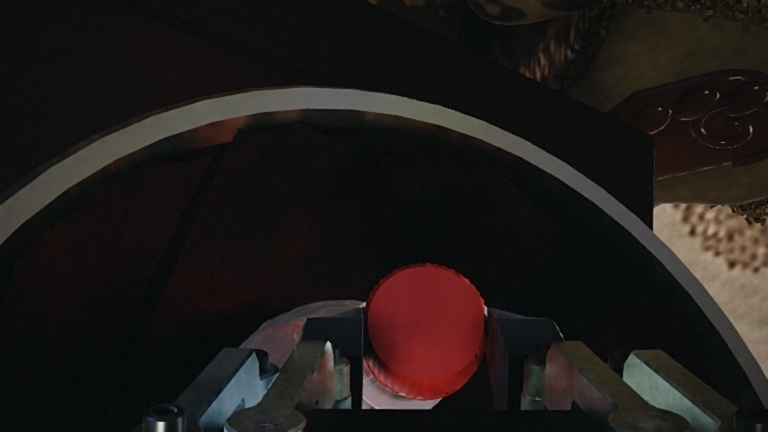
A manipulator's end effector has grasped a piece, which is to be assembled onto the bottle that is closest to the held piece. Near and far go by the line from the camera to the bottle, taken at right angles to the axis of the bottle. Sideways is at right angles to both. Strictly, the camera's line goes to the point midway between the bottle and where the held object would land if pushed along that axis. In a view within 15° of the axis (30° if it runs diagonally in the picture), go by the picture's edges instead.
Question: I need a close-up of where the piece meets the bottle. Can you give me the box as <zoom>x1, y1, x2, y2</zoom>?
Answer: <zoom>290, 212, 510, 432</zoom>
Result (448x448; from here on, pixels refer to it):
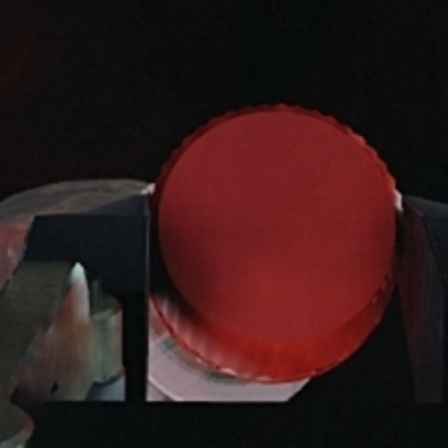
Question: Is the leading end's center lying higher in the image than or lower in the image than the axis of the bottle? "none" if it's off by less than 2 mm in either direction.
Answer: none
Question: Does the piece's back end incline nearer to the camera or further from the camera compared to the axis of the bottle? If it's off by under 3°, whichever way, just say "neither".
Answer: Nearer
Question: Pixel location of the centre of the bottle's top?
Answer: (223, 287)
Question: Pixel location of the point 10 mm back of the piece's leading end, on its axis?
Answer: (273, 240)
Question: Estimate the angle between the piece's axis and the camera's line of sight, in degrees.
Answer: 14
